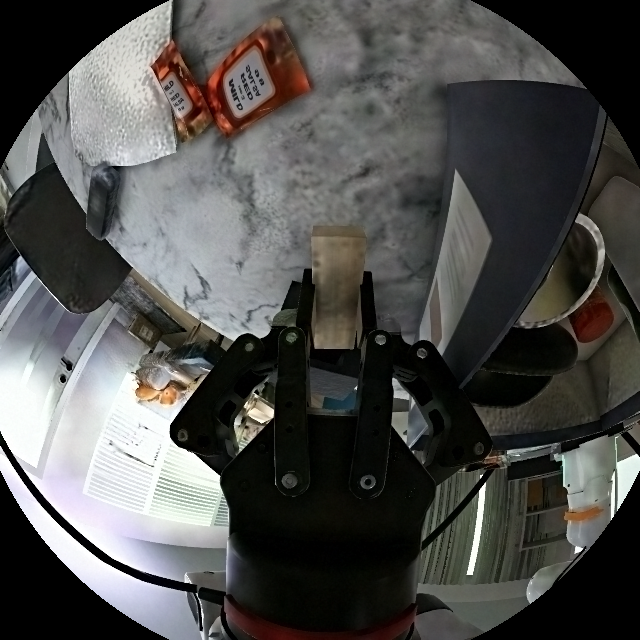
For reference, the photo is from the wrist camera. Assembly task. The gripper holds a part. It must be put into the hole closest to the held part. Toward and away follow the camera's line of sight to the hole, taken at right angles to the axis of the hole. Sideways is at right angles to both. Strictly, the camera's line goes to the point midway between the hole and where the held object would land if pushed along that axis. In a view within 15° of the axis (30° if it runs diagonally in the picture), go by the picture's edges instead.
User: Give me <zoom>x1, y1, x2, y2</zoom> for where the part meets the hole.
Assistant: <zoom>240, 170, 490, 420</zoom>
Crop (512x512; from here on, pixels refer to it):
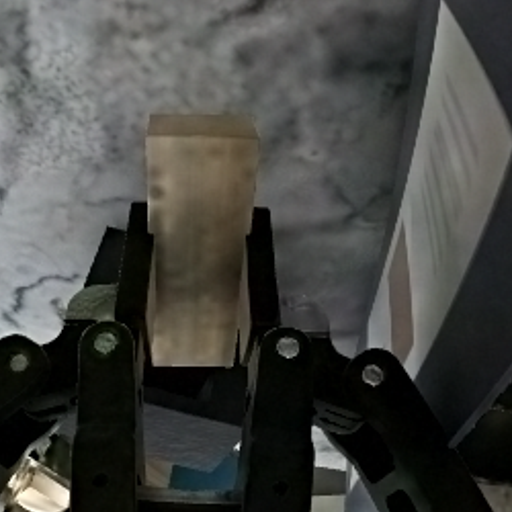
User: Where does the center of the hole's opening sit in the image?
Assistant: (176, 372)
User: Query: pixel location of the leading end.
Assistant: (192, 350)
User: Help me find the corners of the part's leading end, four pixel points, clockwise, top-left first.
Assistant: (154, 333), (230, 334), (233, 367), (152, 366)
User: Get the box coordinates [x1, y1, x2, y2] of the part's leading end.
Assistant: [152, 333, 233, 367]
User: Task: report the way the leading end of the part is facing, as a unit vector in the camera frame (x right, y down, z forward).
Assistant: [0.01, 0.74, 0.67]
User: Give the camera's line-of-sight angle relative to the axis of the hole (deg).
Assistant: 30.2 deg
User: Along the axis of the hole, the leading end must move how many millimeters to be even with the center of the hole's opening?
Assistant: 27.7 mm
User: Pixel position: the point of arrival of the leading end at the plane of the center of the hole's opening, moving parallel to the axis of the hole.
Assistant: (175, 387)
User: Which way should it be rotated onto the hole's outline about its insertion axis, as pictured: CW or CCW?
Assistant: CW
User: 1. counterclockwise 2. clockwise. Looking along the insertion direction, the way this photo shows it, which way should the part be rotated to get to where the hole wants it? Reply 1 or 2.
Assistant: 2
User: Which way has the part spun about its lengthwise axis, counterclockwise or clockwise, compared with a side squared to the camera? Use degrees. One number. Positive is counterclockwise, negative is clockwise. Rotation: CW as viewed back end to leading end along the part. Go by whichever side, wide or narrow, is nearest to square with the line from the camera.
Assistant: 3.0
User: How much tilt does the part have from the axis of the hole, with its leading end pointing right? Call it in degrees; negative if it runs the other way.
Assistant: 14.5
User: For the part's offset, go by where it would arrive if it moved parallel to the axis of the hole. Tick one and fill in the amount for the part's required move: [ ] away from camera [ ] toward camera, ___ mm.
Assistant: Away from camera, 6.1 mm
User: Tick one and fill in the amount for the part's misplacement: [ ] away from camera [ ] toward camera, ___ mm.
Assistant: Toward camera, 6.1 mm
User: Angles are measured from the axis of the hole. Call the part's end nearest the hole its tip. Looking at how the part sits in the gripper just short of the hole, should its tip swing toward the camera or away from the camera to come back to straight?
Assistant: Its tip should swing 7.9° away from the camera.
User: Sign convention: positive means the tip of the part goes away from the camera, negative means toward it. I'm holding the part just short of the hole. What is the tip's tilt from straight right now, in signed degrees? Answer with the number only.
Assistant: -7.9
